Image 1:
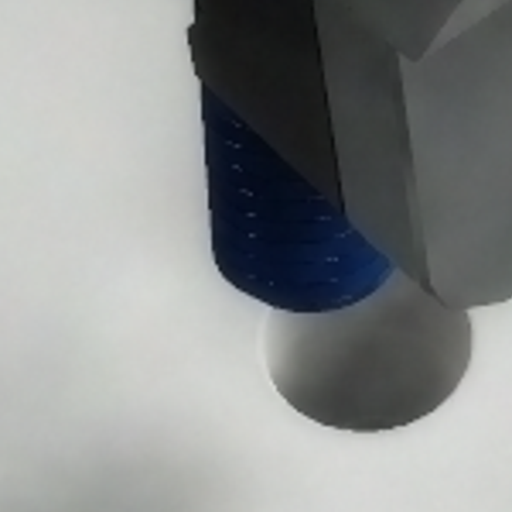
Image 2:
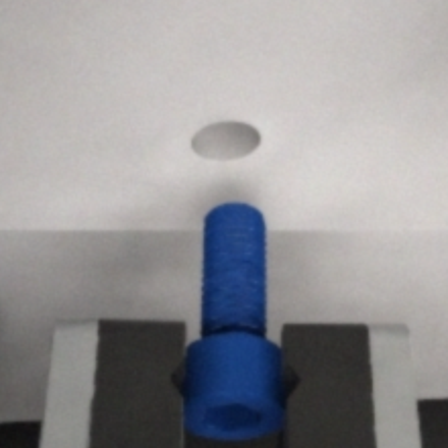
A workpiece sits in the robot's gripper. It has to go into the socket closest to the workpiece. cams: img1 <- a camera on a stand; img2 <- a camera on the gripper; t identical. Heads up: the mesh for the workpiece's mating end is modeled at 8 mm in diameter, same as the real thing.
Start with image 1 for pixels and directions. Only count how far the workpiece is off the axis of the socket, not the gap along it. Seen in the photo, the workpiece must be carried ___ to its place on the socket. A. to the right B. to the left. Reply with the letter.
A
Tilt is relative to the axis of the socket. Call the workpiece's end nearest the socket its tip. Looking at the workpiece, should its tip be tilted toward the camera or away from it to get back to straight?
away
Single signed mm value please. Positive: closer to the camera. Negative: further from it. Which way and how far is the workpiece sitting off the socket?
1.9
